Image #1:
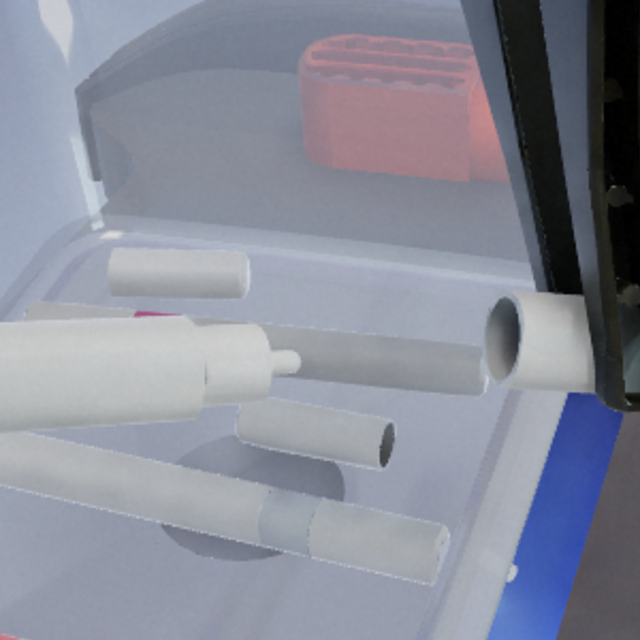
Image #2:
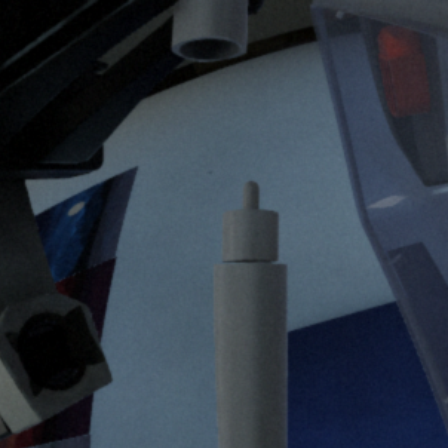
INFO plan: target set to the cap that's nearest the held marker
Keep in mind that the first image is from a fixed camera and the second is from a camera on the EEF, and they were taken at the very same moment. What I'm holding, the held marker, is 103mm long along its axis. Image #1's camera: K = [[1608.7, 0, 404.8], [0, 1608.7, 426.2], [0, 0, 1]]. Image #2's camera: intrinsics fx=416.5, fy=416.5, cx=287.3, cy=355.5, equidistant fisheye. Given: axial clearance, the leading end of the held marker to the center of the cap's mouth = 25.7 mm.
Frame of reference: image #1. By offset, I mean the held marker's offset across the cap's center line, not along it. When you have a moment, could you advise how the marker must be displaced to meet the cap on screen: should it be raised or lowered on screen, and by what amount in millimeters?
Raised, 5 mm

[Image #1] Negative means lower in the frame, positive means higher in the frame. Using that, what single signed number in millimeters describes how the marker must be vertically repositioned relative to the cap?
+5 mm

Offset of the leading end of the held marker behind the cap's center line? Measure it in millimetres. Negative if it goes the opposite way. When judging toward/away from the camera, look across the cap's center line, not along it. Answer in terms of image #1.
7

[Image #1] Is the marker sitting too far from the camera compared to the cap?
Yes

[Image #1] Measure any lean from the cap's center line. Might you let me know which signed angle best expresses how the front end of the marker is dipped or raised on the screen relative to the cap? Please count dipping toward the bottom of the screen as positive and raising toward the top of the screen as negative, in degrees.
-6°

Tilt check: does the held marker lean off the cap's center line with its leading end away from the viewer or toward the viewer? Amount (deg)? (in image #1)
Away, 8°
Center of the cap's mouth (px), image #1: (502, 338)
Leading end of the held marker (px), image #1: (300, 361)
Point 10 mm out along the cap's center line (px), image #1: (432, 333)
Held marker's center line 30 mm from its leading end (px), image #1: (76, 373)
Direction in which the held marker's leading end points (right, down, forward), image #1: [0.88, -0.07, 0.47]
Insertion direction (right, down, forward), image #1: [0.94, 0.04, 0.35]
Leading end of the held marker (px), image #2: (251, 181)
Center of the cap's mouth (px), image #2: (209, 49)
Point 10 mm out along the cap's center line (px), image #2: (208, 98)
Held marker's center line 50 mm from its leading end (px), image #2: (253, 442)
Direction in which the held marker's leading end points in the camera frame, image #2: [0.00, -0.98, -0.18]
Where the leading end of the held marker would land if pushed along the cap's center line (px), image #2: (252, 52)
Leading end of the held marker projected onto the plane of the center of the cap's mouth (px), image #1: (480, 372)

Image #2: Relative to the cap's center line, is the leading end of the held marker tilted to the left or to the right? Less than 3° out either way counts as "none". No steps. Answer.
none
